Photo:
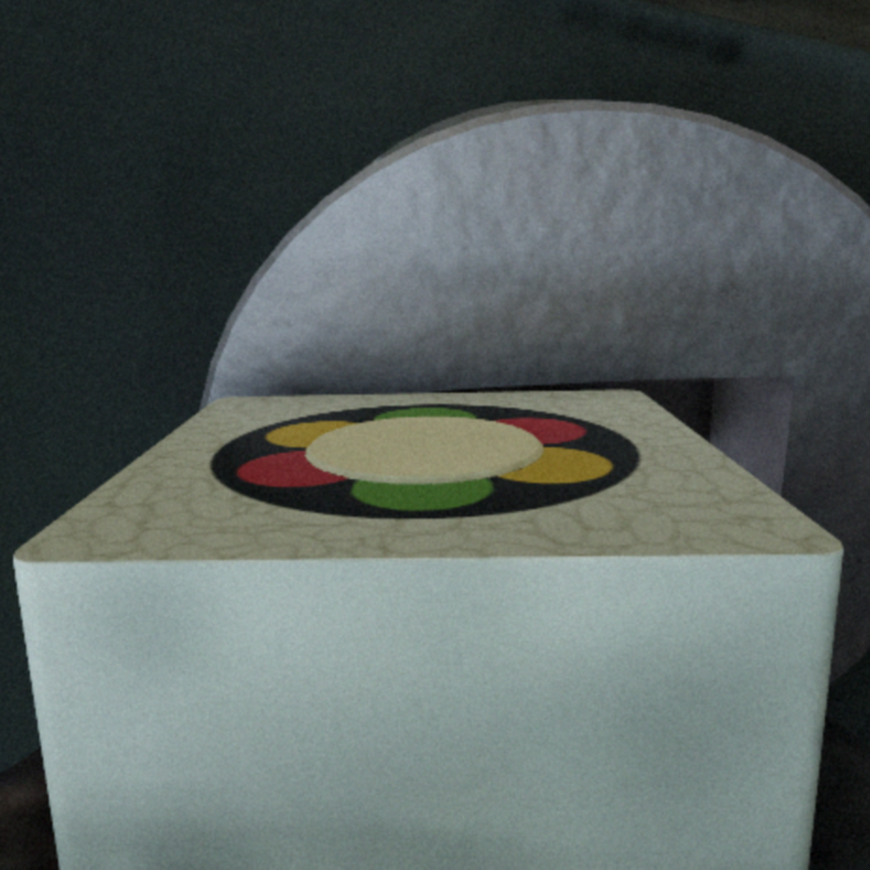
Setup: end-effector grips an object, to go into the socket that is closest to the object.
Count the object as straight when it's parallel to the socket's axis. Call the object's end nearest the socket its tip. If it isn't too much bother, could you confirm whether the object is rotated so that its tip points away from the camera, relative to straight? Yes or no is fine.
Yes
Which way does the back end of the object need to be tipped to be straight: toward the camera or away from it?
The back end needs to be tipped away from the camera.
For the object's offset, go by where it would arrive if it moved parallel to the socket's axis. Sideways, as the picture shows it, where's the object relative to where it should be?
Too far left
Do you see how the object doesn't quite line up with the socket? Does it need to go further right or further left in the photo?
It needs to go further right.
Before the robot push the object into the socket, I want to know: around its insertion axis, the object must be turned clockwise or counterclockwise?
Counterclockwise
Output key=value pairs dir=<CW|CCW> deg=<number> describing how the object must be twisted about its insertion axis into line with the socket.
dir=CCW deg=2.4
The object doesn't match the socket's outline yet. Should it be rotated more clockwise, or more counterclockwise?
It should be rotated more counterclockwise.
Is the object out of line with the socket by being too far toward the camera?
Yes
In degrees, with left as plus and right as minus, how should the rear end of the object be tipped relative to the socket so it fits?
+2.6°
